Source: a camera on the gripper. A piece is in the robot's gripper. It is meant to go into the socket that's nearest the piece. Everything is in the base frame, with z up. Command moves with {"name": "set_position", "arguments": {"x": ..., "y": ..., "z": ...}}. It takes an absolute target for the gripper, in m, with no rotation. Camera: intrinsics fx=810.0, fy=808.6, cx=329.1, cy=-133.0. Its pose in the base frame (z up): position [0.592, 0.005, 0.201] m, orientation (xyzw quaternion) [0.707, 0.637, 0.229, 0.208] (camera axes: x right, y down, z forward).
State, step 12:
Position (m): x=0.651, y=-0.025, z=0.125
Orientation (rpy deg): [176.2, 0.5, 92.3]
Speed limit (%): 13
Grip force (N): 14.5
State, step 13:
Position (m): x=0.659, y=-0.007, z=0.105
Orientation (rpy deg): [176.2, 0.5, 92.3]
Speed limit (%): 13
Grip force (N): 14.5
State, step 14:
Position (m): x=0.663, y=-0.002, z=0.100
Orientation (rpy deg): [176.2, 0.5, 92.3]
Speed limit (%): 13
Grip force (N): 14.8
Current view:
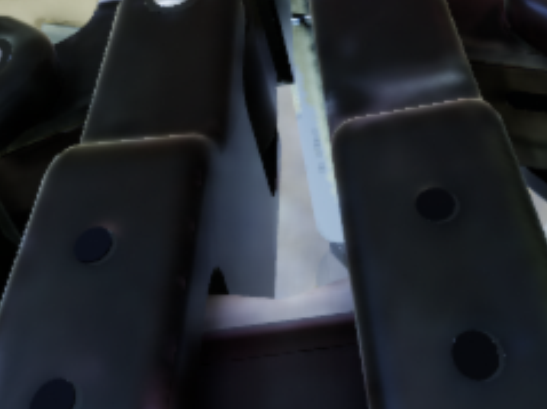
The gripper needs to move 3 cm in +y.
{"name": "set_position", "arguments": {"x": 0.663, "y": 0.028, "z": 0.100}}

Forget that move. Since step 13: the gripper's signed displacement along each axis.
x=0.004, y=0.005, z=-0.005
